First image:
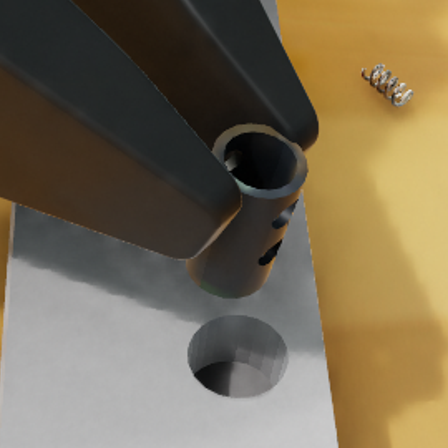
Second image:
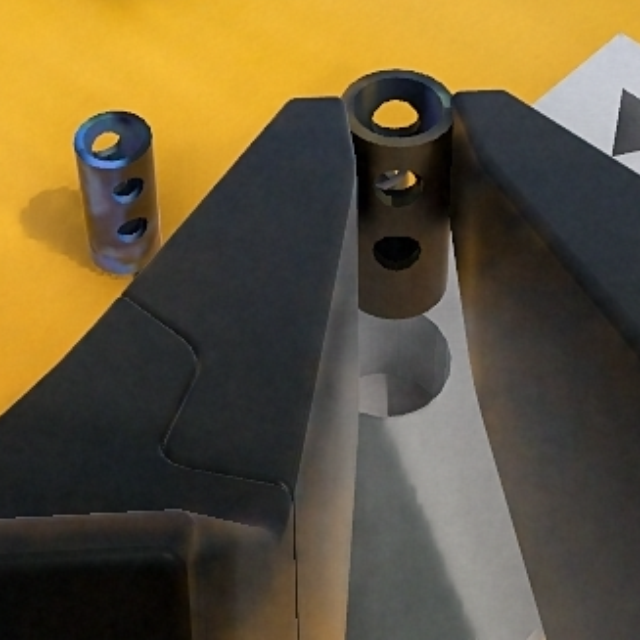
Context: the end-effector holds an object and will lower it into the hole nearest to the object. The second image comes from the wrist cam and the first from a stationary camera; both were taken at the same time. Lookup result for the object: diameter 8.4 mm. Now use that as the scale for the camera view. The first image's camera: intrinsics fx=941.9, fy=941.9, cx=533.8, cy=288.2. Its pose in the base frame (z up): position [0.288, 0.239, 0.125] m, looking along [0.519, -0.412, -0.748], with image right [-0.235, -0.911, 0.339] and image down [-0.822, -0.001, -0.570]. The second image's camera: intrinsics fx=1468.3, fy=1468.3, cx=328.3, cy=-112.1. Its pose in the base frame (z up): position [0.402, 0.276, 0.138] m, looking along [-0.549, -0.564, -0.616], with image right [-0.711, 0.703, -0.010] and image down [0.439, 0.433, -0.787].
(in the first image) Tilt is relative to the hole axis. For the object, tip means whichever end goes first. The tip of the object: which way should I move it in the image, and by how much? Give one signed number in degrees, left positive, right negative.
-5°
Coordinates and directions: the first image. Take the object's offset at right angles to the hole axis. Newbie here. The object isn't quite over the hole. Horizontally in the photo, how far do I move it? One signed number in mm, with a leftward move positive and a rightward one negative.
-2.9 mm
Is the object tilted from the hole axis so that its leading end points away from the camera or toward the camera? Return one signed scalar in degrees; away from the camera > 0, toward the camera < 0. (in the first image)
3
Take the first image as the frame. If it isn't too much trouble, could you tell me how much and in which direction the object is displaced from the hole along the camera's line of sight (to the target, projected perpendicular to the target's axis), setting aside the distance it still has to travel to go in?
1.5 mm away from the camera
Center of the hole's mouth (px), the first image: (238,355)
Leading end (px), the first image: (227,265)
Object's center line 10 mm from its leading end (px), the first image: (245,211)
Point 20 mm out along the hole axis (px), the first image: (259,253)
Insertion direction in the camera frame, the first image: [-0.34, 0.57, 0.75]
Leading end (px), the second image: (393,281)
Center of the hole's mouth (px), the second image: (385,358)
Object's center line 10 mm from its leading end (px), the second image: (395,188)
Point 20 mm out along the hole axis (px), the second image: (389,207)
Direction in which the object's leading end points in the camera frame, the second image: [0.01, 0.84, 0.54]
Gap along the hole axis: 15.0 mm
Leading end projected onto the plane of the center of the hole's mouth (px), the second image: (390,390)
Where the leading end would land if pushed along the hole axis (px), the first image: (215,341)
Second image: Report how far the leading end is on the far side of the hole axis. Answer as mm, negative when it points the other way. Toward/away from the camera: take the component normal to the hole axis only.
-3.2
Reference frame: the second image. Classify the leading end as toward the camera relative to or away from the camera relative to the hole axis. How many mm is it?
Toward, 3.2 mm
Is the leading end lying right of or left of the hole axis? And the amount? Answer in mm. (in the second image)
Right, 0.5 mm
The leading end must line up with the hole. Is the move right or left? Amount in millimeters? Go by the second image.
Left, 0.5 mm
